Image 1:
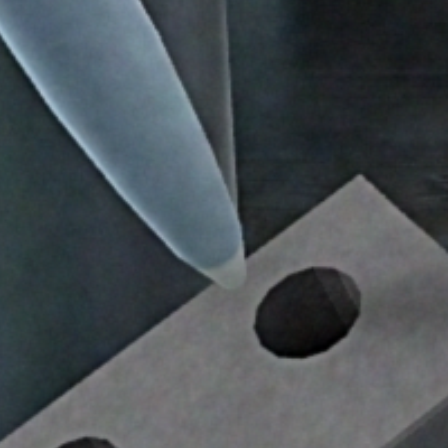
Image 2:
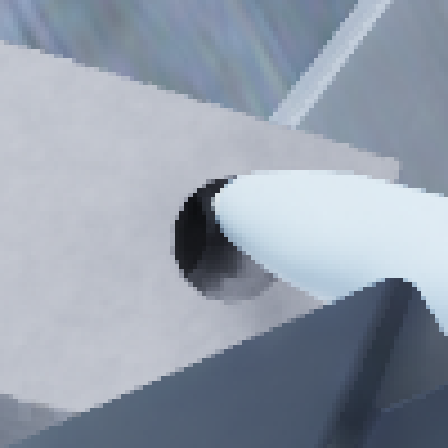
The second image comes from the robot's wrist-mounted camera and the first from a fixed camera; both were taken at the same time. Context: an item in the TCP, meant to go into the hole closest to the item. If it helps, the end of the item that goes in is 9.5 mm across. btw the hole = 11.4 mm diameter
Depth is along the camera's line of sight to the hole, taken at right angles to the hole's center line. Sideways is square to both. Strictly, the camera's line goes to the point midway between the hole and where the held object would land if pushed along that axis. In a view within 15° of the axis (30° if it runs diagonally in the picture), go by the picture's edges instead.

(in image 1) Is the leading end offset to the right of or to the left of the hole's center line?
Left

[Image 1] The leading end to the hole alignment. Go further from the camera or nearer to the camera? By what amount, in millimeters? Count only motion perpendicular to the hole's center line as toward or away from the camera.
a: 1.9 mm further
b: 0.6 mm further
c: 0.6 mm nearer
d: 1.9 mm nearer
d

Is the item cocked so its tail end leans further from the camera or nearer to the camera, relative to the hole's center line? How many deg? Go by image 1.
4° nearer

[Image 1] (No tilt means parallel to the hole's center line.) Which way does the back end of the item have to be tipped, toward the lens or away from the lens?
Away from the lens
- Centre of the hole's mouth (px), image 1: (307, 311)
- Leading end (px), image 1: (233, 278)
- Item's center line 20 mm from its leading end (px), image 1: (153, 148)
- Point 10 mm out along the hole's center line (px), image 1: (271, 249)
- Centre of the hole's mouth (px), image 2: (231, 240)
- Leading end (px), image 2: (226, 203)
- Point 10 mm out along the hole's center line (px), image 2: (273, 244)
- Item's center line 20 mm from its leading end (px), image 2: (307, 227)
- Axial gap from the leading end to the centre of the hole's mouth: 7.4 mm
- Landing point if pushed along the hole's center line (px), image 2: (196, 200)
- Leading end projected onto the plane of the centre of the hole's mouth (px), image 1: (261, 322)

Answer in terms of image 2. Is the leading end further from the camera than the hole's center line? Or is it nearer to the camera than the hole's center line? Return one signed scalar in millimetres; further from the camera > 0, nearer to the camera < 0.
-3.7
